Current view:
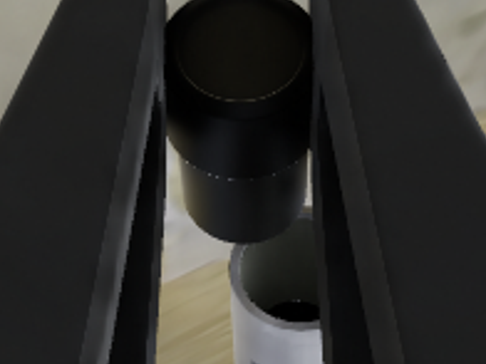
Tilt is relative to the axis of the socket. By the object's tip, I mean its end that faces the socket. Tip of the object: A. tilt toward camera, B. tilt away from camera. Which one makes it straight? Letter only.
A
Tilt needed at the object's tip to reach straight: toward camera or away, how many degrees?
Toward, 2°
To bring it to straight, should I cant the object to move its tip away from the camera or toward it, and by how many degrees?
Tip toward the camera, 2°
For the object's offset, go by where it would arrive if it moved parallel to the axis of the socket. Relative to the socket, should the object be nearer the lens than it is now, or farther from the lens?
Nearer
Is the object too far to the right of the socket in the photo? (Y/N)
N
